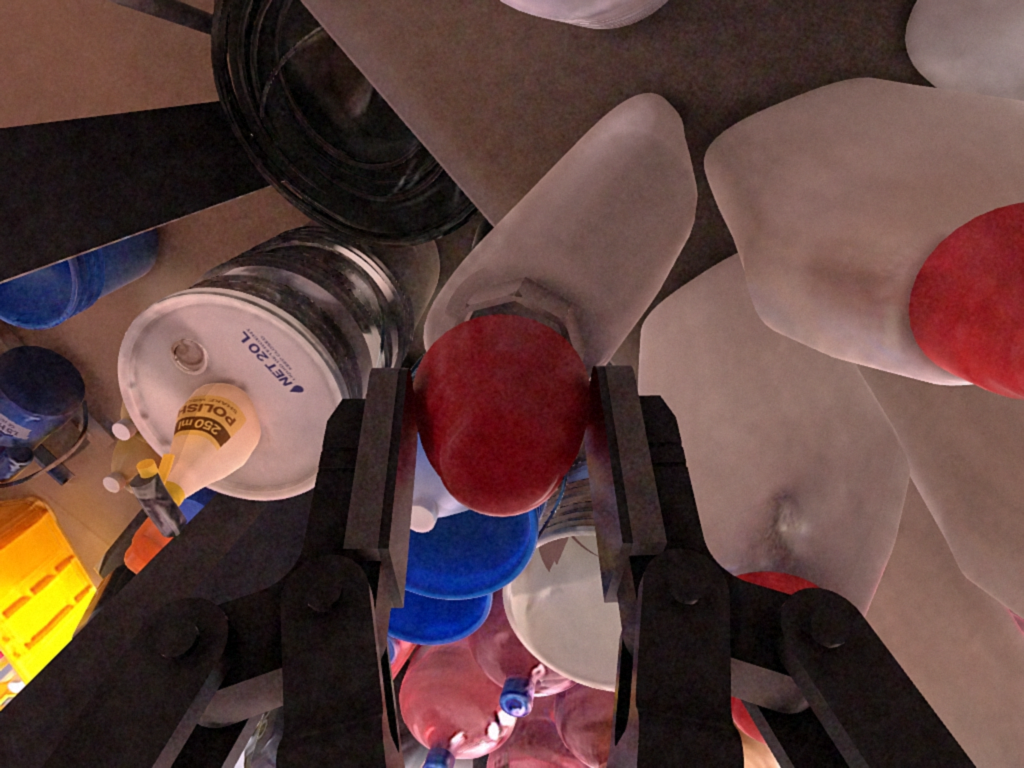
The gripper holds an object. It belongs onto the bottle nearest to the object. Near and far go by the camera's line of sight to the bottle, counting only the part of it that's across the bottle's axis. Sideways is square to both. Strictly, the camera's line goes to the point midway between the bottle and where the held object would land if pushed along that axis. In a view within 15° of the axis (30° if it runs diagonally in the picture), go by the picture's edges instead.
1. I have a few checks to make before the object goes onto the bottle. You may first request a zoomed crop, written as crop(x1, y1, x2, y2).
crop(360, 230, 660, 530)
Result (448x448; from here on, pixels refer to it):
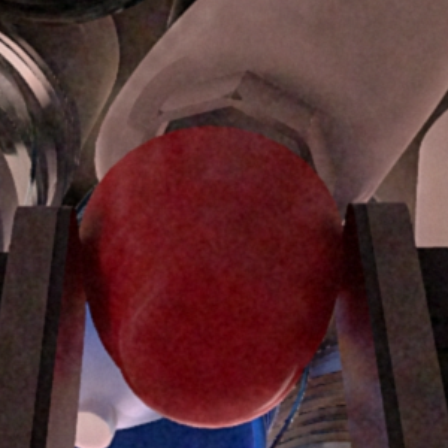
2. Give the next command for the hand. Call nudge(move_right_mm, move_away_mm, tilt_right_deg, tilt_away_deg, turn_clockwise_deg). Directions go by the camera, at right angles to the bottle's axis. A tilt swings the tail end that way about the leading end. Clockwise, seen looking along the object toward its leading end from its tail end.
nudge(-2.0, -4.4, -9, 9, 0)
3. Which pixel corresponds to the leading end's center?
(211, 252)
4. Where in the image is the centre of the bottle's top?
(222, 194)
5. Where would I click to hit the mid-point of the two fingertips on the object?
(211, 285)
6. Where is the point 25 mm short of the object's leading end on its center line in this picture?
(211, 339)
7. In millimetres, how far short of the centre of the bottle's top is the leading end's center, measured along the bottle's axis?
8 mm
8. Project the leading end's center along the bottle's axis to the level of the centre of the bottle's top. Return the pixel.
(223, 226)
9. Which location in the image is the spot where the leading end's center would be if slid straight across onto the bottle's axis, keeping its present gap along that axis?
(210, 219)
